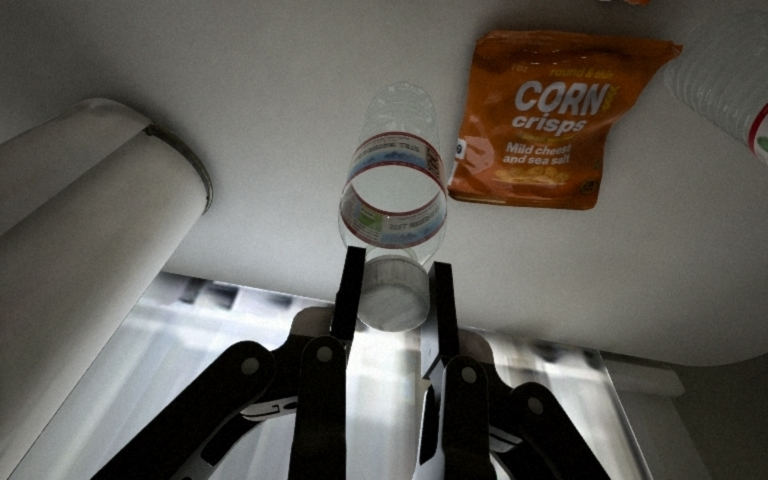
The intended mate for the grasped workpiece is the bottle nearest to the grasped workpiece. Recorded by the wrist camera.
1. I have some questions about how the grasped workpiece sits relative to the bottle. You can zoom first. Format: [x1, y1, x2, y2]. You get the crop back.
[270, 100, 520, 350]
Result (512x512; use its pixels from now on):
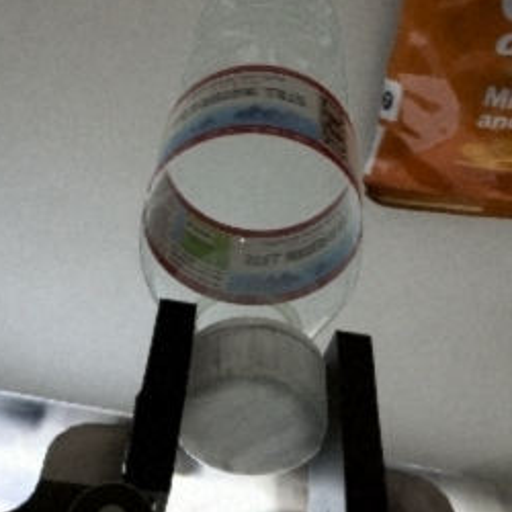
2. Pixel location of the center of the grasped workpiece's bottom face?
[251, 372]
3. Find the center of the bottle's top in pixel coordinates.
[242, 333]
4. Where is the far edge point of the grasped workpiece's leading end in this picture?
[247, 420]
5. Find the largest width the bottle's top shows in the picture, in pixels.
119
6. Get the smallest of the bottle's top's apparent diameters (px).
79
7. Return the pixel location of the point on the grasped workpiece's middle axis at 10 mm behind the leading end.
[250, 411]
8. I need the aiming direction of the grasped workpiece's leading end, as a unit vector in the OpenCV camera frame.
[0.05, -0.62, 0.79]
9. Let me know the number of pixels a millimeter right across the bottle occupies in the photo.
4.0
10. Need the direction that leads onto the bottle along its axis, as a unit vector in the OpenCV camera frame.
[0.07, -0.69, 0.72]
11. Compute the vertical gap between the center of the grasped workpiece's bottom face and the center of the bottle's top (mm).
30.6
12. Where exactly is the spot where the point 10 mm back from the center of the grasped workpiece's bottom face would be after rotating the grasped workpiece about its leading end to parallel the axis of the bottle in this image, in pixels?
[248, 415]
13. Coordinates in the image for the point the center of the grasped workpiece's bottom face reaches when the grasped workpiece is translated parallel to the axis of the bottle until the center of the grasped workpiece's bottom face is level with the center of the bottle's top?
[259, 265]
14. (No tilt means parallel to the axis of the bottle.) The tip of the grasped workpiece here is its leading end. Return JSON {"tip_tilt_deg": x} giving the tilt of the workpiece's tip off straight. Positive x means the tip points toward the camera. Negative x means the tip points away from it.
{"tip_tilt_deg": -6}
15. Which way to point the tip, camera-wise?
Toward the camera.
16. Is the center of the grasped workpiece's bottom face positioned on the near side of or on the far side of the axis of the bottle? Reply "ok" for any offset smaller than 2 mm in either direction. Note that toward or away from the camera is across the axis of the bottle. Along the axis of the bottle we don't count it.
near side
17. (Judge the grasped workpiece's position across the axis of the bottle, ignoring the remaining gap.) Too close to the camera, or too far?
Too close.
